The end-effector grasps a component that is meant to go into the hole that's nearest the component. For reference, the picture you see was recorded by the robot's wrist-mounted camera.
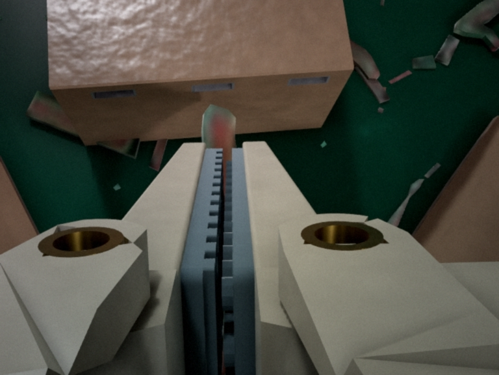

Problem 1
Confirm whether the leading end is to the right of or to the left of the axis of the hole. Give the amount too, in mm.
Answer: 0 mm
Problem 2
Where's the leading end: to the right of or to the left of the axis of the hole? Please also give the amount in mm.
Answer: 0 mm
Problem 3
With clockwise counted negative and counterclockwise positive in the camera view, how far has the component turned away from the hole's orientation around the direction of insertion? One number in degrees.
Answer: -8.8°
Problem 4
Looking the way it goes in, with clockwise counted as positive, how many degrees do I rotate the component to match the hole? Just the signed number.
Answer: -8.8
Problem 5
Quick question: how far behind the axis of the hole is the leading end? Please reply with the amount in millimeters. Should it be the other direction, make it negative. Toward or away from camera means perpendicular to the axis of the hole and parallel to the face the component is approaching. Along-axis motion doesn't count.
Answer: -3
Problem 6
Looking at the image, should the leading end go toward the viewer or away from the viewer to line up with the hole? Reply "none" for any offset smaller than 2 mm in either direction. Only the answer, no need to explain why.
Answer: Away
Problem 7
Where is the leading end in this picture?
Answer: (216, 105)
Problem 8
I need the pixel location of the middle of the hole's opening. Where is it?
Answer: (212, 87)
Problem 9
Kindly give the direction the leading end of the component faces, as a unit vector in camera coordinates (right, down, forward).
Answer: [-0.09, -0.97, 0.23]
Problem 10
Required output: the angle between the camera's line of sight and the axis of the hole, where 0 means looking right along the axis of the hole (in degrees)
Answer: 65.5°
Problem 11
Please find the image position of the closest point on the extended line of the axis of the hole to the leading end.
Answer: (215, 111)
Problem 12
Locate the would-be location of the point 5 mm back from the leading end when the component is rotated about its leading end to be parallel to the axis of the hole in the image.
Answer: (218, 129)
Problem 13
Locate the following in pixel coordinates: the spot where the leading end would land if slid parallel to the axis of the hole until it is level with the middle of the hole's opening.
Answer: (213, 81)
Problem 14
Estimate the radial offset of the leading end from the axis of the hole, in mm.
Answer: 3 mm
